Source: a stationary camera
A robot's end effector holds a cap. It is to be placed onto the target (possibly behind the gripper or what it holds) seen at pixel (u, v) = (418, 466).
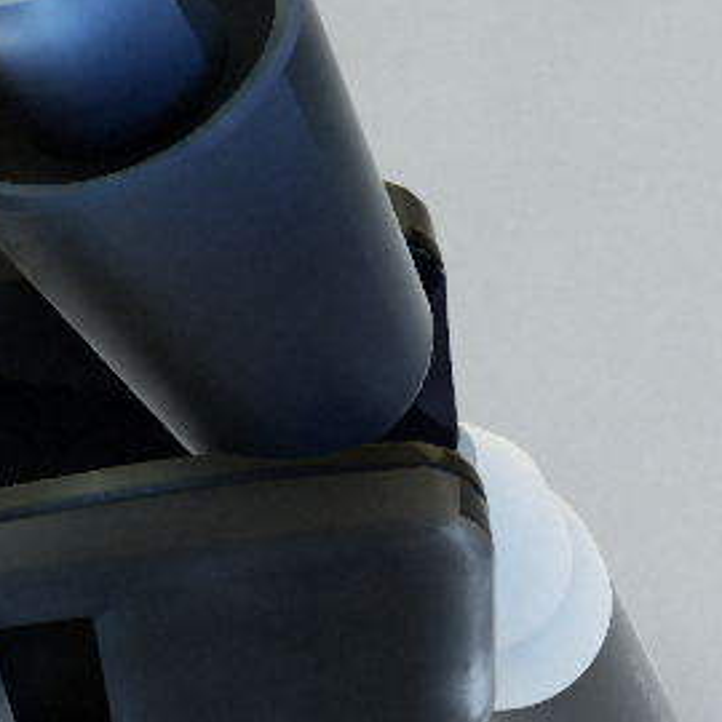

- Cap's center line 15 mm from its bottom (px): (184, 176)

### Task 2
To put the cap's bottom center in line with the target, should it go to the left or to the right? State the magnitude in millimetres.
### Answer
0 mm
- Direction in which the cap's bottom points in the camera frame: [0.22, 0.48, 0.85]

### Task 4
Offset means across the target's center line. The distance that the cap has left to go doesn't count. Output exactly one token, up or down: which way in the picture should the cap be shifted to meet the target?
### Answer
up

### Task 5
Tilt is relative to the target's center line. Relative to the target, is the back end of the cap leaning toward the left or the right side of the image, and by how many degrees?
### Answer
Toward the left side, 6 degrees

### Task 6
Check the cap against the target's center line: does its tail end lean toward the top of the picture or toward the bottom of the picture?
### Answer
Up
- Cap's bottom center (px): (302, 366)
